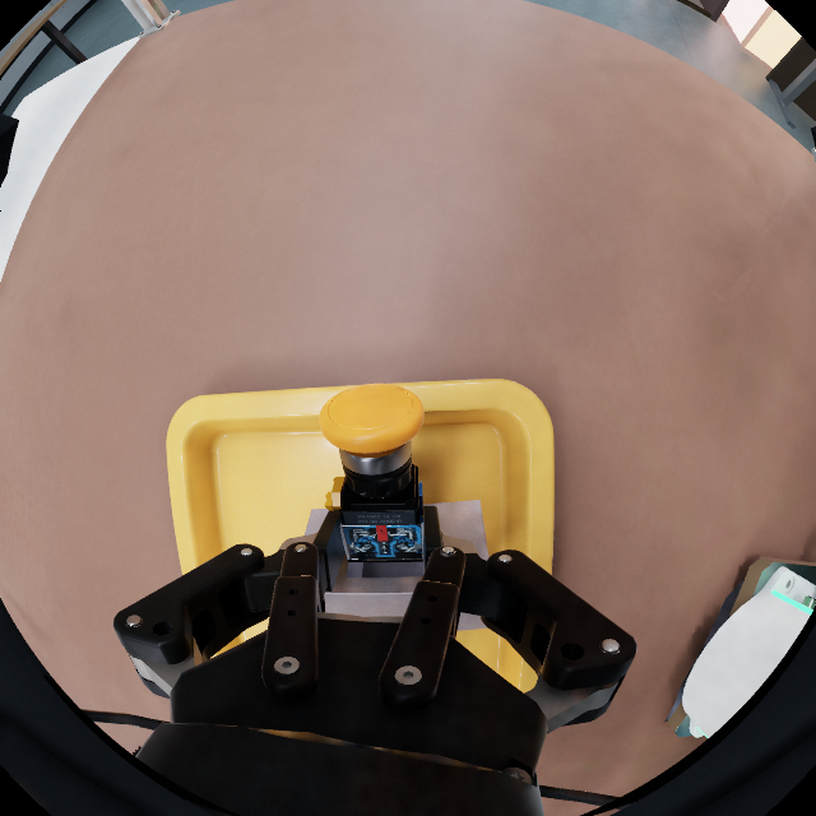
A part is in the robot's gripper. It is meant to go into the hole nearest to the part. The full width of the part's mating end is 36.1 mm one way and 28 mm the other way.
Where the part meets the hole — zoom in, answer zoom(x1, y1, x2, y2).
zoom(270, 330, 590, 650)
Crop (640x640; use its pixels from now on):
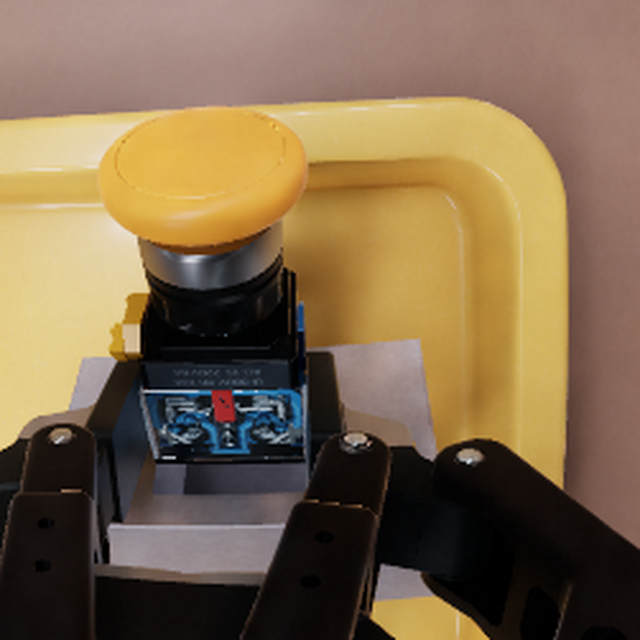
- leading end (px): (234, 419)
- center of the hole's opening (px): (236, 442)
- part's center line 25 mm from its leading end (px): (224, 350)
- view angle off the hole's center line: 37°
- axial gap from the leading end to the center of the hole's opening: 3.9 mm
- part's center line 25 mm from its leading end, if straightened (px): (217, 351)
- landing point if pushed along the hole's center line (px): (236, 428)
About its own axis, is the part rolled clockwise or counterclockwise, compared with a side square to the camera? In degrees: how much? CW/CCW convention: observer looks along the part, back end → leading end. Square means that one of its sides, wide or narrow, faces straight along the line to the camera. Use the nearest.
9° clockwise
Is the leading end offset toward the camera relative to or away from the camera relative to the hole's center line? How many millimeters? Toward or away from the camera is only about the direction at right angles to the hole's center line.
4.3 mm away
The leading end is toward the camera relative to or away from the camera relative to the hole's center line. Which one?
away
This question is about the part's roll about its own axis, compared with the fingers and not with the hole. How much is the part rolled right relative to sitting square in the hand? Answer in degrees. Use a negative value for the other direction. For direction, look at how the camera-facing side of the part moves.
1
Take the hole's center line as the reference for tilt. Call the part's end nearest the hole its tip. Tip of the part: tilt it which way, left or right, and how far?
4° to the right
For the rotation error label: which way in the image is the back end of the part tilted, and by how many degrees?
Right, 4°
